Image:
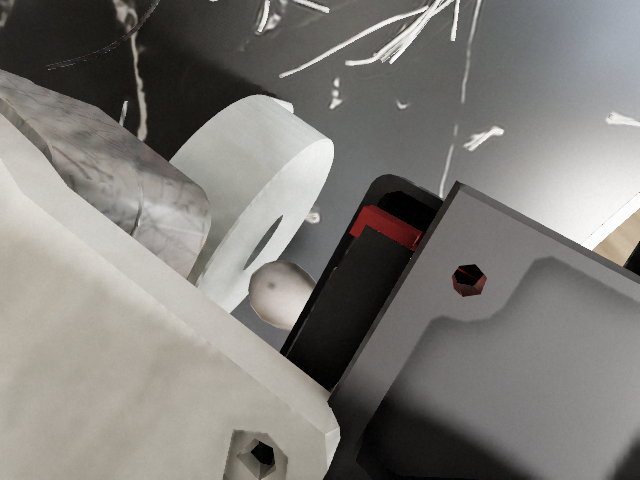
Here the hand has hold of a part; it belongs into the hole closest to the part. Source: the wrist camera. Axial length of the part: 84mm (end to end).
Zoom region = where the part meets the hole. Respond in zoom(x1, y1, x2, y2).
zoom(140, 170, 330, 360)
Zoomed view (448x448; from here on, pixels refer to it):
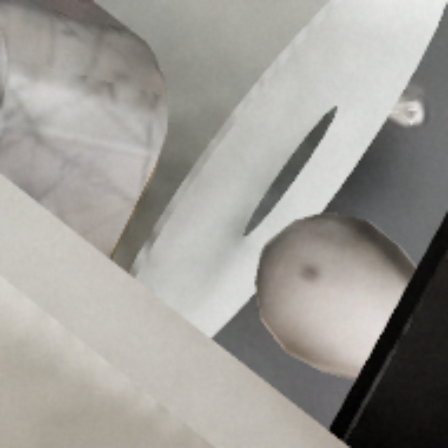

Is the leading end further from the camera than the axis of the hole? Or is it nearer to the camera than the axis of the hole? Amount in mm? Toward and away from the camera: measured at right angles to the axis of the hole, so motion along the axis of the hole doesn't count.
0 mm

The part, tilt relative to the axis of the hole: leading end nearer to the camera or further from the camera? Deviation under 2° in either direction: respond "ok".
Further

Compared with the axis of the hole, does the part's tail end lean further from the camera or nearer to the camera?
Nearer

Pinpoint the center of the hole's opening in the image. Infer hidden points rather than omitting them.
(290, 171)

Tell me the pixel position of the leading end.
(267, 247)

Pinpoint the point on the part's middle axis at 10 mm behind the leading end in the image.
(335, 294)

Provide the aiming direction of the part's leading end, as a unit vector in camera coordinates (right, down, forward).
[-0.80, -0.50, 0.32]

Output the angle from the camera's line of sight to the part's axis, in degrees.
68

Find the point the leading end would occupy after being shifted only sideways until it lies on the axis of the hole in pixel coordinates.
(313, 188)

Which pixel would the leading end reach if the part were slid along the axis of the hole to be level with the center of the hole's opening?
(245, 230)
